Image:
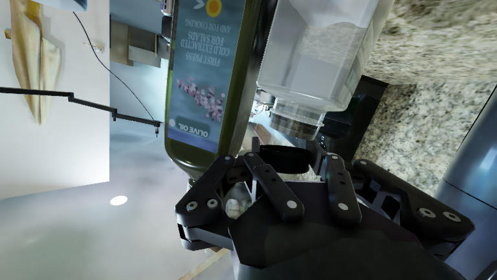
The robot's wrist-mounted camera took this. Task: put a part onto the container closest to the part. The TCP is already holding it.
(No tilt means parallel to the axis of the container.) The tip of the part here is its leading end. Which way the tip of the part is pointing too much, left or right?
It points too much to the left.
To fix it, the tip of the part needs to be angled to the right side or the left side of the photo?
It needs to be angled to the right side.
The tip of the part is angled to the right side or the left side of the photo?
It is angled to the left side.
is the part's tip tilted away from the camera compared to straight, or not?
yes
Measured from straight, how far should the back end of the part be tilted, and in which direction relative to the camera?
8°, away from the camera
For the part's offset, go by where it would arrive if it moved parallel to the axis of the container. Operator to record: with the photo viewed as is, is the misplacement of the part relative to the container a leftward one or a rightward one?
Leftward
